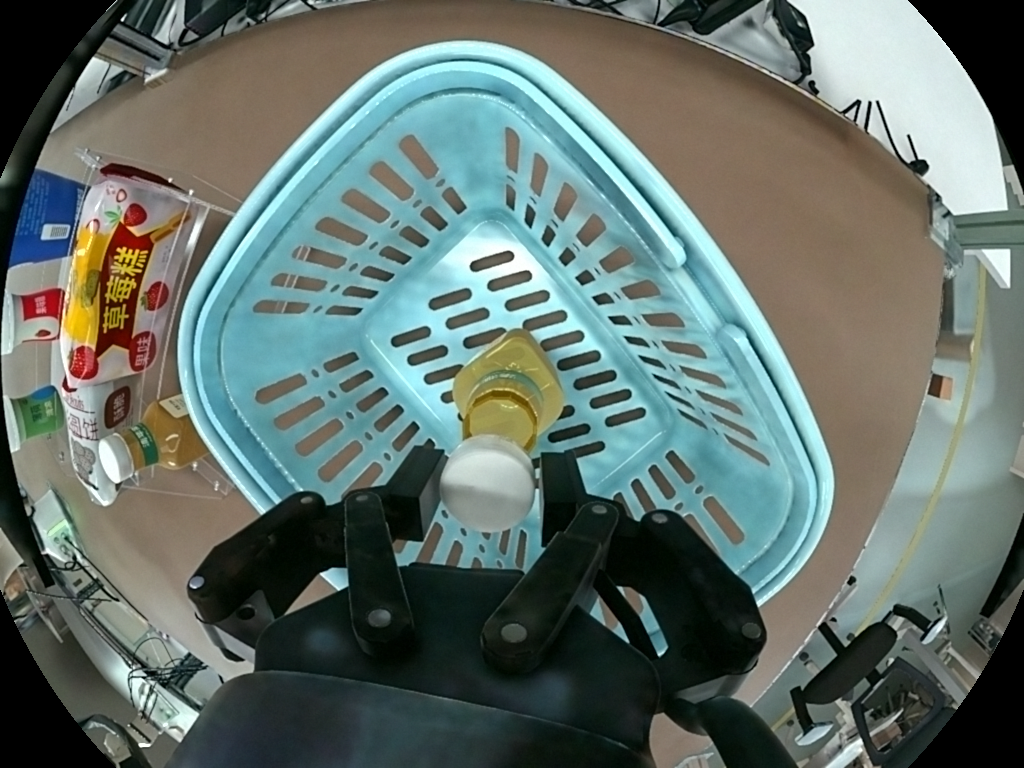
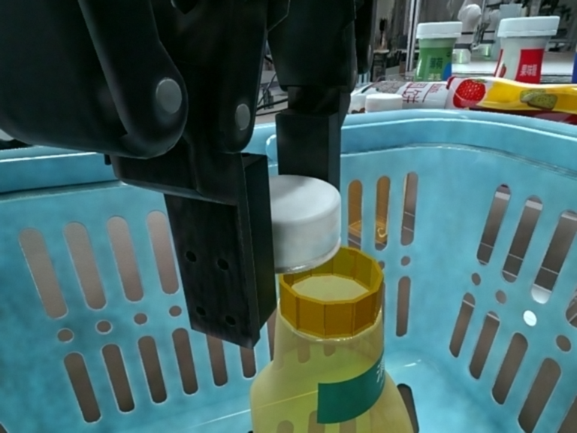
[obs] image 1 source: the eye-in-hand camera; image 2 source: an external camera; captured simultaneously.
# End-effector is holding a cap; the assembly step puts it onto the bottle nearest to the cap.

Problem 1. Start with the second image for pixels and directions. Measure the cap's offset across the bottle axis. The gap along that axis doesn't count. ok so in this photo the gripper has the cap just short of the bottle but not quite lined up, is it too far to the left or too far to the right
too far to the left

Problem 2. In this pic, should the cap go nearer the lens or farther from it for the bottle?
Nearer

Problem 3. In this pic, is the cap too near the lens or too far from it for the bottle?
Too far

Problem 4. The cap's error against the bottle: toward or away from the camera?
Away
